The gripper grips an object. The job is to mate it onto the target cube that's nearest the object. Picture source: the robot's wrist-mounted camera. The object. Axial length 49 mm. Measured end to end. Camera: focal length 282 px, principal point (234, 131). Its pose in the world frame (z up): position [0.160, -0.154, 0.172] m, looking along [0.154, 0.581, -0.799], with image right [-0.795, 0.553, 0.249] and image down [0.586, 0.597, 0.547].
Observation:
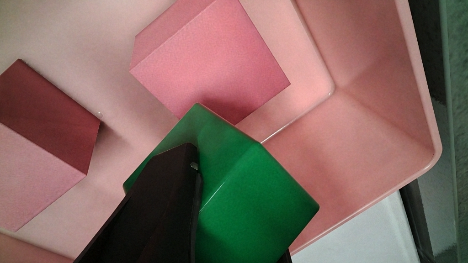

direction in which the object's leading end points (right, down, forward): [-0.50, -0.35, 0.80]
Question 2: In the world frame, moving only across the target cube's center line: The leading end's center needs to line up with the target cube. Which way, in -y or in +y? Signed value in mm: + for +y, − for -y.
-17
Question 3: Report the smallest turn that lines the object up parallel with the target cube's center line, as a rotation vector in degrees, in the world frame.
[1, 18, 0]
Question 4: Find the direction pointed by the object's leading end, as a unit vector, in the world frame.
[0.31, -0.02, -0.95]
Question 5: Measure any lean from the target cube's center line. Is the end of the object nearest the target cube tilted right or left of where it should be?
left
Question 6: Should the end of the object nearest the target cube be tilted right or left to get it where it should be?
right
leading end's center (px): (195, 169)
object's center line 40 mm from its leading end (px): (237, 218)
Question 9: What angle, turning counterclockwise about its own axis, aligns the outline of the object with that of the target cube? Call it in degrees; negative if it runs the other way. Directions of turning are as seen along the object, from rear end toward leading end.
-2.1
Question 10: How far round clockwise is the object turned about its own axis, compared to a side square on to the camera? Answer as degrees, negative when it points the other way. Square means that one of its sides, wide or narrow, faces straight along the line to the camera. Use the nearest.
-10.3
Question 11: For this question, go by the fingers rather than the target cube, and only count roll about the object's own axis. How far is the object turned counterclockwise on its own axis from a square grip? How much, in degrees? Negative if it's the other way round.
1.4
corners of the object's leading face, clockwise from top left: (196, 99), (254, 156), (194, 226), (119, 184)
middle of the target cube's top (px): (217, 79)
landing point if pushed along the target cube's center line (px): (188, 137)
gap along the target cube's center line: 27 mm
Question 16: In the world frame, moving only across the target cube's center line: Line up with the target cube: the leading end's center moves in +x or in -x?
-x
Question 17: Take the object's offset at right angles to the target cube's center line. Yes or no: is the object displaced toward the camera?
No
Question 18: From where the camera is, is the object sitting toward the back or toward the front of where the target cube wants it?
back
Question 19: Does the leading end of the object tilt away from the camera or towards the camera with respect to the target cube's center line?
away
